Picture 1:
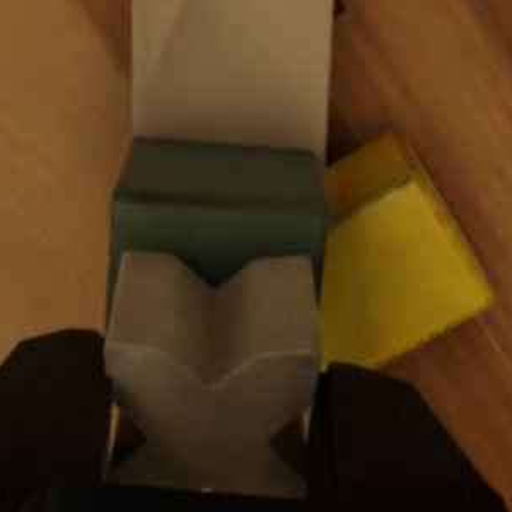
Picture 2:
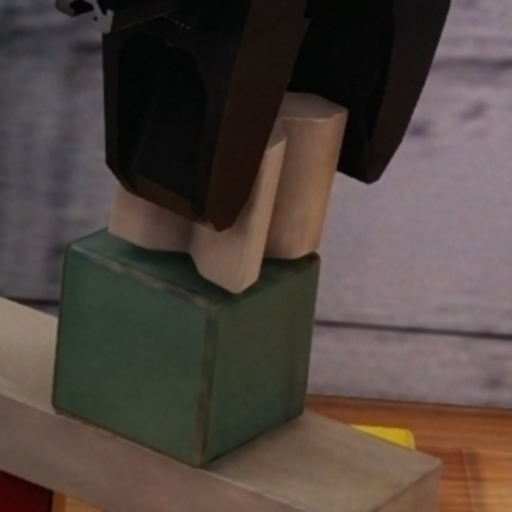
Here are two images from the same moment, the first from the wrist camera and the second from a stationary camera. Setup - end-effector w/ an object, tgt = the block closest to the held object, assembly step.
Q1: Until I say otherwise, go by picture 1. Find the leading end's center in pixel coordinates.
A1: (213, 334)

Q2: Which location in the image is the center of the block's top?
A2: (212, 304)

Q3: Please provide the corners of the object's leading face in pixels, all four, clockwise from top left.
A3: (122, 247), (312, 255), (299, 416), (122, 408)

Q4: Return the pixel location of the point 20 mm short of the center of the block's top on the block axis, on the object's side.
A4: (211, 369)

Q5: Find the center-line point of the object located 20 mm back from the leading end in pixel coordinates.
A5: (209, 418)

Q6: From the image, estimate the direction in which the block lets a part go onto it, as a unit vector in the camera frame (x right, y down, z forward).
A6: [0.03, -0.35, 0.94]

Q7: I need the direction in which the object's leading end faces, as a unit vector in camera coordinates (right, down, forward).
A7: [0.04, -0.44, 0.90]

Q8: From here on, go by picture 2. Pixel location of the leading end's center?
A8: (214, 240)

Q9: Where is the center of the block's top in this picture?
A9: (194, 246)

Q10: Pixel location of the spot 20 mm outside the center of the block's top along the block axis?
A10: (206, 127)

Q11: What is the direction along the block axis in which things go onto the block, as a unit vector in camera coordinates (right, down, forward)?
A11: [-0.12, 0.91, 0.39]

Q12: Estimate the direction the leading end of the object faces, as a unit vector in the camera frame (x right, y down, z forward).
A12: [-0.20, 0.88, 0.44]

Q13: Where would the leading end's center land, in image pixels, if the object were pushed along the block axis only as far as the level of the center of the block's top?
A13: (213, 253)

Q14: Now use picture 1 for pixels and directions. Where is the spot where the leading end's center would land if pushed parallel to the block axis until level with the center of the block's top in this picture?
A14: (213, 328)

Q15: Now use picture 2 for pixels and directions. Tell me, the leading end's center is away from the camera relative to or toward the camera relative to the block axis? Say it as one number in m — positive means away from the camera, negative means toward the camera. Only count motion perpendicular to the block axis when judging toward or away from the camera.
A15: -0.0016

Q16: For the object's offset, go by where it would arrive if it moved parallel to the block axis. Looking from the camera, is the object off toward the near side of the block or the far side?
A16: Near side

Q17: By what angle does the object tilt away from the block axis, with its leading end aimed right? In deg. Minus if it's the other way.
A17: -5

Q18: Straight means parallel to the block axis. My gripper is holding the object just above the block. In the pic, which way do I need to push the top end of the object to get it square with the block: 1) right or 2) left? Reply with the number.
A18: 2

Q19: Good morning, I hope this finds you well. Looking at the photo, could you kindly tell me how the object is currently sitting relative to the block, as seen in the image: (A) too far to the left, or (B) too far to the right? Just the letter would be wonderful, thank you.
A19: B

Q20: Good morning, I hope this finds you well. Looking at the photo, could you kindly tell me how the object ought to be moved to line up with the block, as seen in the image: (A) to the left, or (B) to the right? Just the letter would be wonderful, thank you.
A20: A

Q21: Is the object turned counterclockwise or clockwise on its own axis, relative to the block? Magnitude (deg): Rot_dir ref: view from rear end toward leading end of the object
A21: Counterclockwise, 3°

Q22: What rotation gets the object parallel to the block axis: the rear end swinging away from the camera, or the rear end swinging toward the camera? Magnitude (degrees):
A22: Away, 4°

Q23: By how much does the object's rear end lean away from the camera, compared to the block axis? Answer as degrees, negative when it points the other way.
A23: -4
